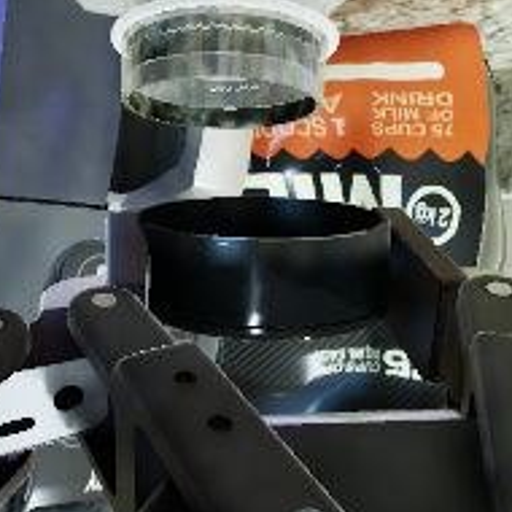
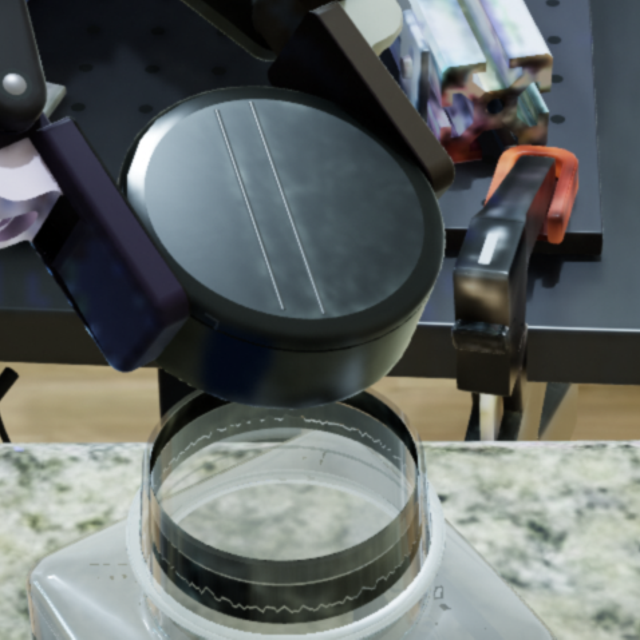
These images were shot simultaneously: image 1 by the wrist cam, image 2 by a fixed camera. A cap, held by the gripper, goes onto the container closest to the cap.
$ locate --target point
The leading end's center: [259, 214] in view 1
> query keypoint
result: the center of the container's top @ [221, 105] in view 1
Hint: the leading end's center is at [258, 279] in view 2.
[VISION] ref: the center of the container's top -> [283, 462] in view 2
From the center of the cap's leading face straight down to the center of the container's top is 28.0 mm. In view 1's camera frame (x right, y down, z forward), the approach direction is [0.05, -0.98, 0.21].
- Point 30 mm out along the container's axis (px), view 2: [279, 330]
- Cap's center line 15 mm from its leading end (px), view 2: [278, 223]
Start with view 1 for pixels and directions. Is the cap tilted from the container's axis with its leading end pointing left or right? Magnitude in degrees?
Left, 1°
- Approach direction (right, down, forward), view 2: [0.04, 0.77, 0.64]
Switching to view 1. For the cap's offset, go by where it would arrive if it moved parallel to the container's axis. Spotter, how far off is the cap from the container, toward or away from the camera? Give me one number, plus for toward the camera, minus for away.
+12.6 mm
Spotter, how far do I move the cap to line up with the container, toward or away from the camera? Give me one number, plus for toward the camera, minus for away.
-12.6 mm
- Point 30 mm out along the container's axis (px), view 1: [216, 228]
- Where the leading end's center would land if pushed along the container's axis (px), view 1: [262, 91]
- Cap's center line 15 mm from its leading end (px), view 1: [259, 281]
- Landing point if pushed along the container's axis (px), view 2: [262, 401]
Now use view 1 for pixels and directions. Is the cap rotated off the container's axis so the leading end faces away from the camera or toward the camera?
Toward
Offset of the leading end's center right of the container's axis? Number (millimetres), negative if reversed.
9.5
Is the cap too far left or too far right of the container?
right
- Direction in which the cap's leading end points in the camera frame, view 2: [-0.20, 0.63, 0.75]
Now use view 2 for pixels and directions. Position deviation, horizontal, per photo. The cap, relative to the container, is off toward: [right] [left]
Left
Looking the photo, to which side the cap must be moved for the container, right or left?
Right
